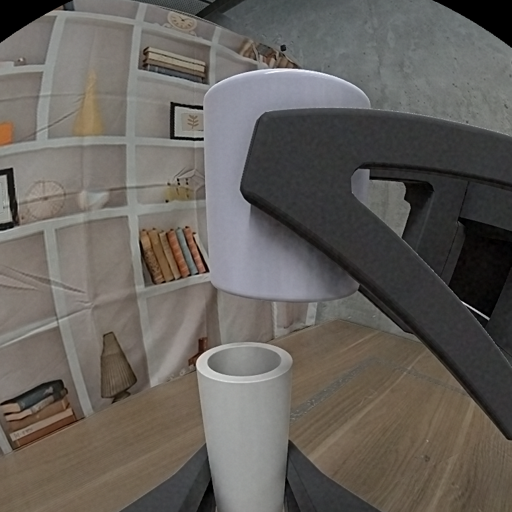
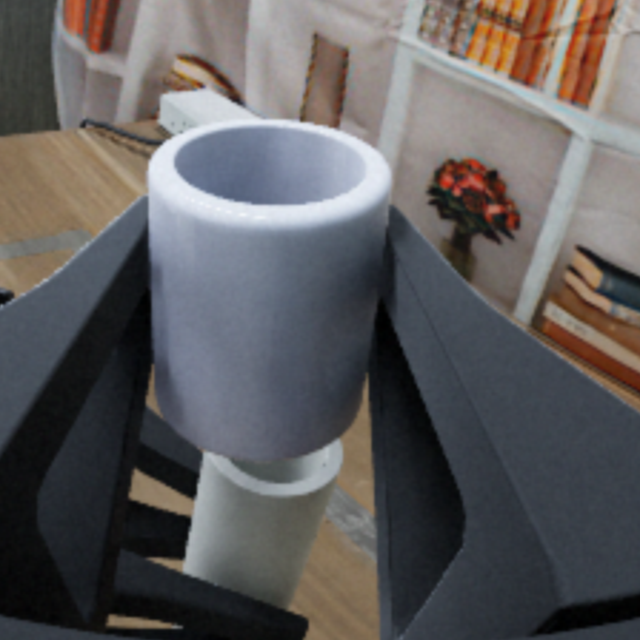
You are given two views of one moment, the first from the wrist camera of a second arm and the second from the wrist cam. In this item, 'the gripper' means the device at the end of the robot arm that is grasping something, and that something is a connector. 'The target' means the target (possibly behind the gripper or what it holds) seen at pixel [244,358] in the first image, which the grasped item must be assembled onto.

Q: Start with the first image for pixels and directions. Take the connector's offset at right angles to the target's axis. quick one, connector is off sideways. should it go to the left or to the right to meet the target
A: to the left

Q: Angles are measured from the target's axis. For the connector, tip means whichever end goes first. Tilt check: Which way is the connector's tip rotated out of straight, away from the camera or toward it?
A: The tip is rotated 6° away from the camera.

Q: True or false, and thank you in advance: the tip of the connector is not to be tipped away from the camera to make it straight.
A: True

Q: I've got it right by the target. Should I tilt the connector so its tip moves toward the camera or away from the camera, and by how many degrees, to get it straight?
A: Tip toward the camera, 6°

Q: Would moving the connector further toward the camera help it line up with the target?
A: No
